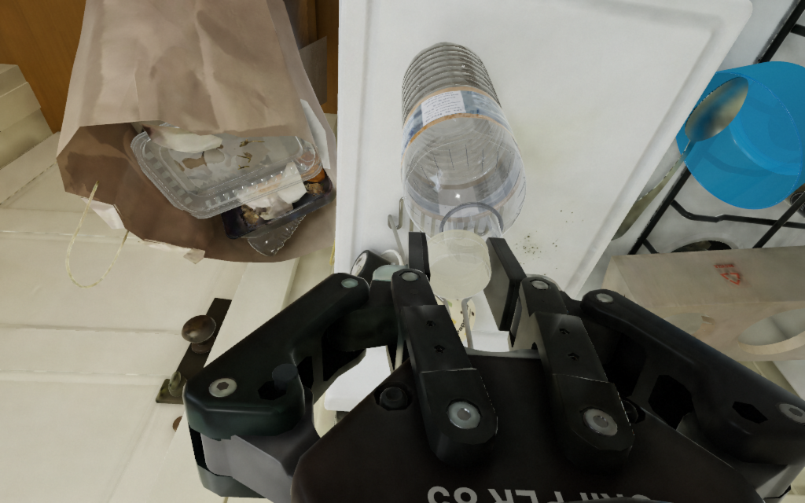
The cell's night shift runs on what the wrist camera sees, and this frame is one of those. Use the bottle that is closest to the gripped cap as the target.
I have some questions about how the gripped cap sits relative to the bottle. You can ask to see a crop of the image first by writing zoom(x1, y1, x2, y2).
zoom(390, 170, 560, 340)
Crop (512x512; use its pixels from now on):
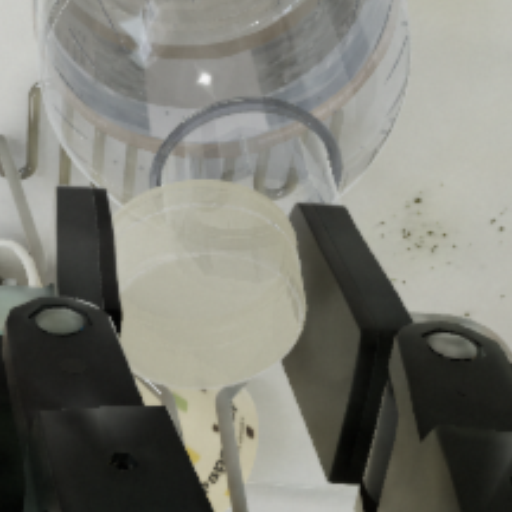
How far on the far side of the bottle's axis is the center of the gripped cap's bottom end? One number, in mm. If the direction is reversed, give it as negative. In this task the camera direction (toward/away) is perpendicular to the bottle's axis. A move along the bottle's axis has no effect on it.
-2.6
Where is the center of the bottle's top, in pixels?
(254, 227)
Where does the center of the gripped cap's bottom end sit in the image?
(195, 256)
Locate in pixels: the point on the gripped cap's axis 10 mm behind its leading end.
(201, 308)
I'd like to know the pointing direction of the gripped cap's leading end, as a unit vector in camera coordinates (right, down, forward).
[0.01, -0.67, 0.74]
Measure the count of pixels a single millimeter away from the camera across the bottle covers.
5.2
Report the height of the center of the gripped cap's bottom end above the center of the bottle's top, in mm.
6.9 mm
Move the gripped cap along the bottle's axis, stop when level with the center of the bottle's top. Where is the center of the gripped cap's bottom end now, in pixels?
(190, 224)
